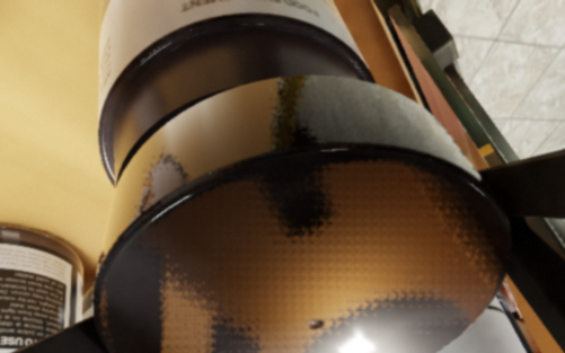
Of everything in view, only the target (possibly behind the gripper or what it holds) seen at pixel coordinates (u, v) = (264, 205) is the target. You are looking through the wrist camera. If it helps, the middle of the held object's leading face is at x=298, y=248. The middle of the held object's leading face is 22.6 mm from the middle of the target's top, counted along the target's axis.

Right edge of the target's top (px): x=393, y=172
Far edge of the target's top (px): x=284, y=269
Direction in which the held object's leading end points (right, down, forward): [-0.18, -0.75, 0.63]
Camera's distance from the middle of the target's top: 12.7 cm
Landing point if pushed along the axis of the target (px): x=281, y=186
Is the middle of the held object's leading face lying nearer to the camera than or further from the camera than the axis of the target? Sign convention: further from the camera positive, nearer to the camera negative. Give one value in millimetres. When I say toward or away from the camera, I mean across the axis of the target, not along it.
-6.5
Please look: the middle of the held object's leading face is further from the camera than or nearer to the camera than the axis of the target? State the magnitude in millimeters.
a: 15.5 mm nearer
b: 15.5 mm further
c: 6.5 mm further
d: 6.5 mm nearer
d
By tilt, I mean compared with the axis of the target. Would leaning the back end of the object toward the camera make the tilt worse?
Yes
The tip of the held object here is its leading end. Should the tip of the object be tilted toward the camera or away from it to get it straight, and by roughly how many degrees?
Toward the camera, 10°
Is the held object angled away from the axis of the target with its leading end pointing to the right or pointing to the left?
Right
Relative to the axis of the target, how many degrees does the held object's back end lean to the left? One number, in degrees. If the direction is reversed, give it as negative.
3
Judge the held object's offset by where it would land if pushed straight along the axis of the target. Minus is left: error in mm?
6.4 mm
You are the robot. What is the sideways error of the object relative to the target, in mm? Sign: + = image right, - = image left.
+6.4 mm
